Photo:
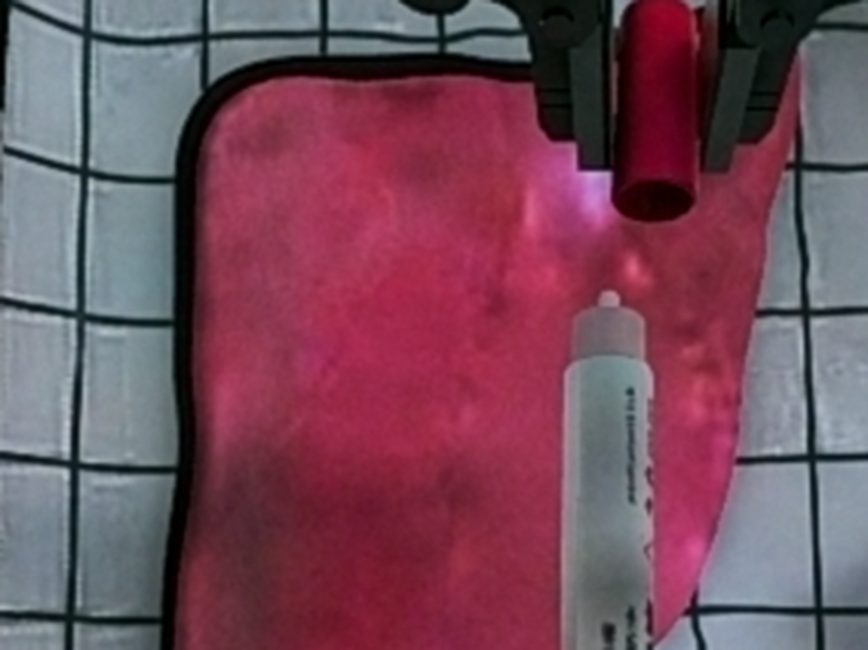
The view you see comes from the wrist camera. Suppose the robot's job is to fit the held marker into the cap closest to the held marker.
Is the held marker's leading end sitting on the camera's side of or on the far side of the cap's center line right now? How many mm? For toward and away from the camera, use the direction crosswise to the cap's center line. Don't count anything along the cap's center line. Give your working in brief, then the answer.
Leading end at (608, 291), cap at (654, 202)
Gap along the axis ≈ 21.3 mm
Pushed straight in, it lands at (610, 175)
Its miss has a component of 26.3 px towards the camera
Scale that way ≈ 3.05 px/mm
Offset = 26.3 / 3.05 = 8.6 mm
Answer: camera's side, 8.6 mm

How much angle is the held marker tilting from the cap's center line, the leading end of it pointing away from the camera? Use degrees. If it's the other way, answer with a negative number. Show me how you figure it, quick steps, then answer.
If it were straight, the held marker would be seen about 65° from end-on
It's seen about 60° from end-on
Its tail end leans 65 - 60 = 5° towards the camera, so its leading end points away from the camera
Answer: 5
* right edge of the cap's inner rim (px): (692, 202)
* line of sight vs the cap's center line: 61°
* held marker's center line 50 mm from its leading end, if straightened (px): (603, 575)
